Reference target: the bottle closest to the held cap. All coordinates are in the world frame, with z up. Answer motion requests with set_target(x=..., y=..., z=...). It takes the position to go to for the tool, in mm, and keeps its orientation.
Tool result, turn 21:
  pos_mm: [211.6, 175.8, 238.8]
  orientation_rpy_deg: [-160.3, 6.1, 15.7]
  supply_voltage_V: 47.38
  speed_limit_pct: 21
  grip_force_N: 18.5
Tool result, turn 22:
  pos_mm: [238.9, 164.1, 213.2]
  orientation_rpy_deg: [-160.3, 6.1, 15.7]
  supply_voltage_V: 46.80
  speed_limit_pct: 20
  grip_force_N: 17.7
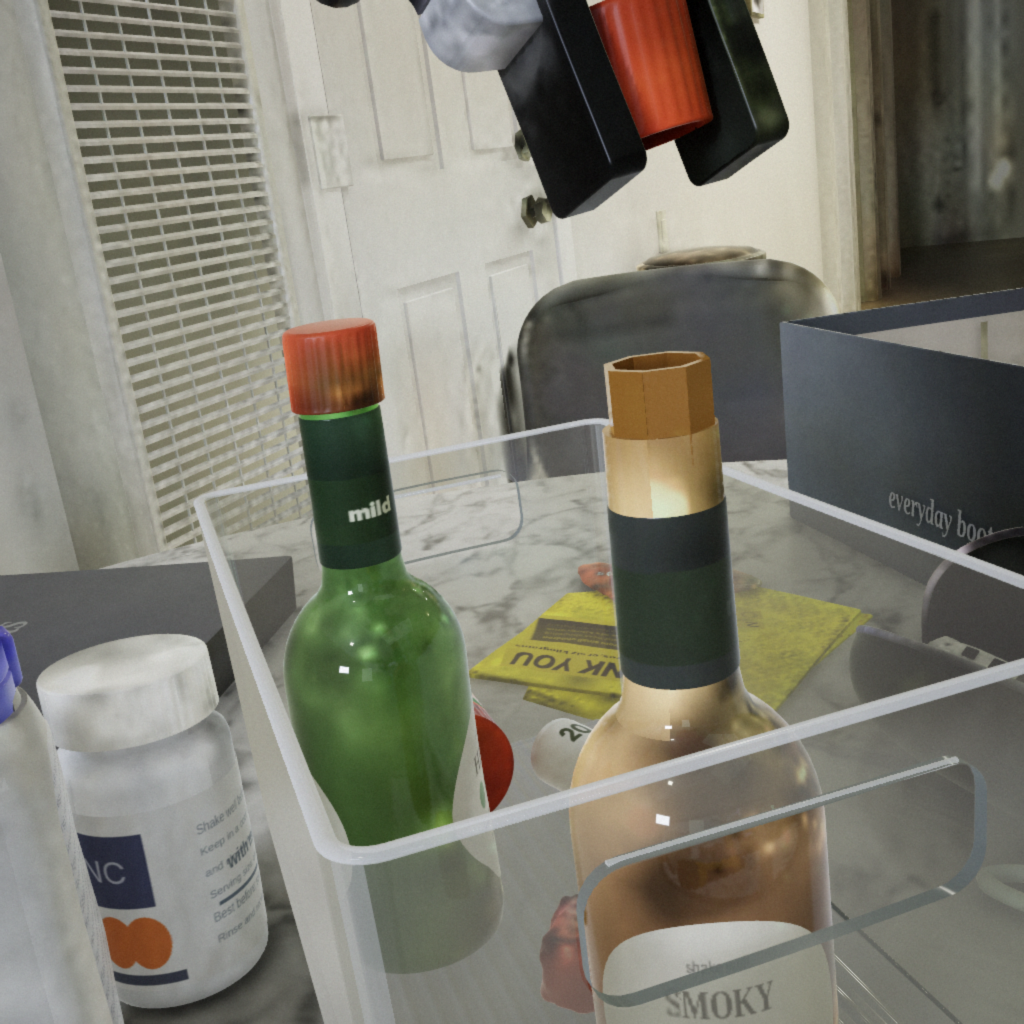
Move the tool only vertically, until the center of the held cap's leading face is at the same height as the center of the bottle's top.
set_target(x=238.9, y=164.1, z=177.0)
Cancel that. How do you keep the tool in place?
set_target(x=238.9, y=164.1, z=213.2)
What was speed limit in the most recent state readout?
20%
